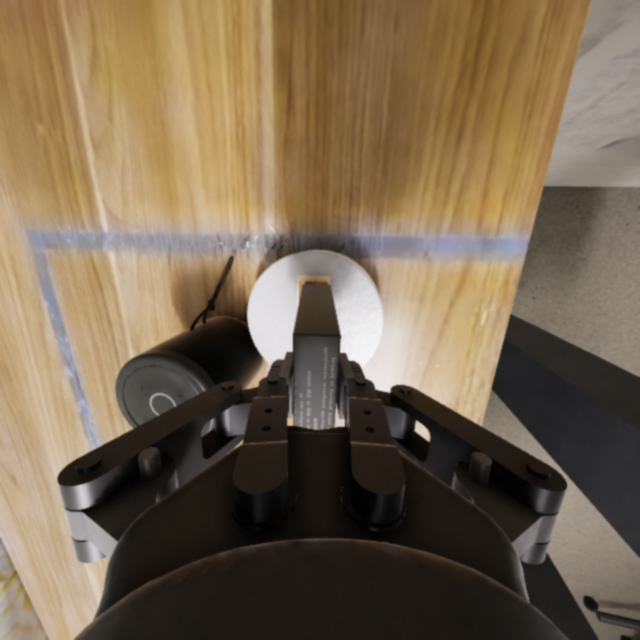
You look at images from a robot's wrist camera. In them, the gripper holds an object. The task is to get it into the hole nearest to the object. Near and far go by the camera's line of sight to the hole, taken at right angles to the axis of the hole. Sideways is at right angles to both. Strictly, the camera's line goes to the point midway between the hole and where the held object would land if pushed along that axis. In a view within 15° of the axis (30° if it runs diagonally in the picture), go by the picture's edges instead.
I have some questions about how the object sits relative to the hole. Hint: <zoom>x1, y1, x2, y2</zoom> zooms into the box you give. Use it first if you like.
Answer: <zoom>210, 250, 390, 430</zoom>
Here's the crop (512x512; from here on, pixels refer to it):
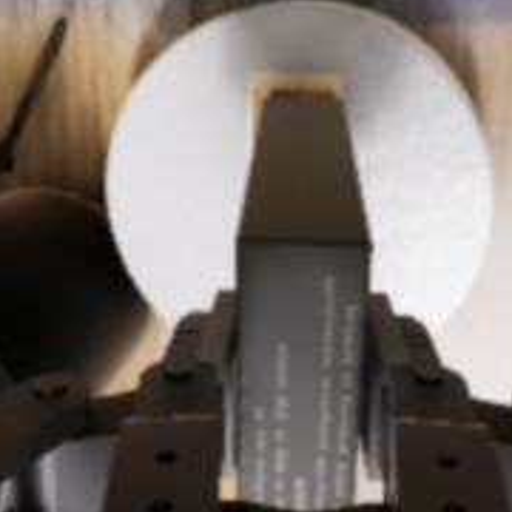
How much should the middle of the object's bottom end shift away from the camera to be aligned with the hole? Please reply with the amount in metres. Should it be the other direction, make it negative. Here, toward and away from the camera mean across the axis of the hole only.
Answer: 0.0015
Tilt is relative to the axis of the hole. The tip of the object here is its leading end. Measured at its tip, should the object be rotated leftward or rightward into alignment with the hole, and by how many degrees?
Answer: Rightward, 11°
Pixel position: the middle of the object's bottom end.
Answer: x=300, y=212
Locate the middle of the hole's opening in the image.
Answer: x=293, y=207
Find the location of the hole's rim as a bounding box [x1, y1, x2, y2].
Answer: [252, 87, 335, 317]
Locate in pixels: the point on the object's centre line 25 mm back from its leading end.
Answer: x=299, y=250
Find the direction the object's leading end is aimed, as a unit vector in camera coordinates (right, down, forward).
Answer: [-0.01, -0.38, 0.93]
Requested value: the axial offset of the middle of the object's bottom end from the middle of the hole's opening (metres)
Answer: 0.0053
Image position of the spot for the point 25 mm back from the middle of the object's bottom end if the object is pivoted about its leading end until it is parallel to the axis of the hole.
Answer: x=284, y=242
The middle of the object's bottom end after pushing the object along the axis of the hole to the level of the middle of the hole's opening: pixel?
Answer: x=303, y=207
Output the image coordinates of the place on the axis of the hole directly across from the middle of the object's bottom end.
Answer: x=289, y=212
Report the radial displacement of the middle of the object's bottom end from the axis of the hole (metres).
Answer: 0.0030
